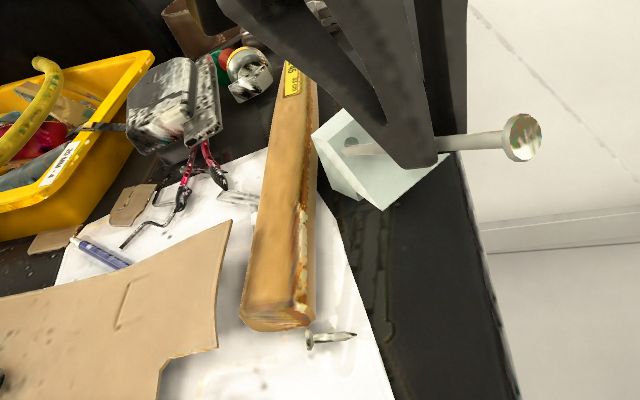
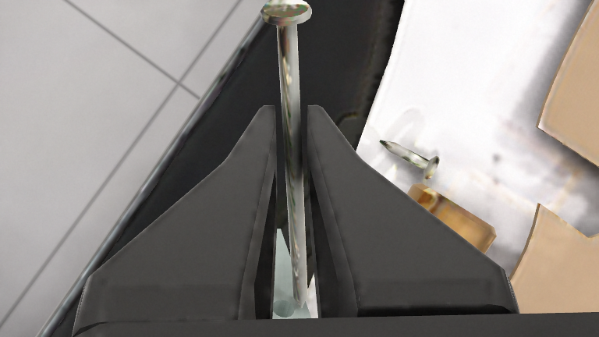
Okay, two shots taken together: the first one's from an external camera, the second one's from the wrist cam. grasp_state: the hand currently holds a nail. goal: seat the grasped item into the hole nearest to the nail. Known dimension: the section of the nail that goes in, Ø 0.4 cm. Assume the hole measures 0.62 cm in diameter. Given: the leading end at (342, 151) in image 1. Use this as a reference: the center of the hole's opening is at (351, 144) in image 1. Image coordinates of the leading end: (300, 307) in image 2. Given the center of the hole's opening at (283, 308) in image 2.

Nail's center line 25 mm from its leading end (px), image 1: (372, 148)
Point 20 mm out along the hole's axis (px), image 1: (364, 148)
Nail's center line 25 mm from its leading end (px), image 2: (297, 241)
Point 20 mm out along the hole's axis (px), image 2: (298, 256)
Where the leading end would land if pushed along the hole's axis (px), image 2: (300, 308)
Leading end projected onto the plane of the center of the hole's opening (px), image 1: (341, 150)

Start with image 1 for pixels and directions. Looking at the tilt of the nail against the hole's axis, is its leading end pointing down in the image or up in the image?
Down

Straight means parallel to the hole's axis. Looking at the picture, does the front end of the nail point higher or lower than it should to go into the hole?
lower

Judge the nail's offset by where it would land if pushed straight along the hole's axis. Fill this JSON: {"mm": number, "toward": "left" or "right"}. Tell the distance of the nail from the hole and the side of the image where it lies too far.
{"mm": 4.0, "toward": "left"}

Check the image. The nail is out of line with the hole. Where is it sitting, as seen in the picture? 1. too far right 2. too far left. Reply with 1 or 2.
2

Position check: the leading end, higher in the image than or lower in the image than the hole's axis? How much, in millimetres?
2.7 mm lower
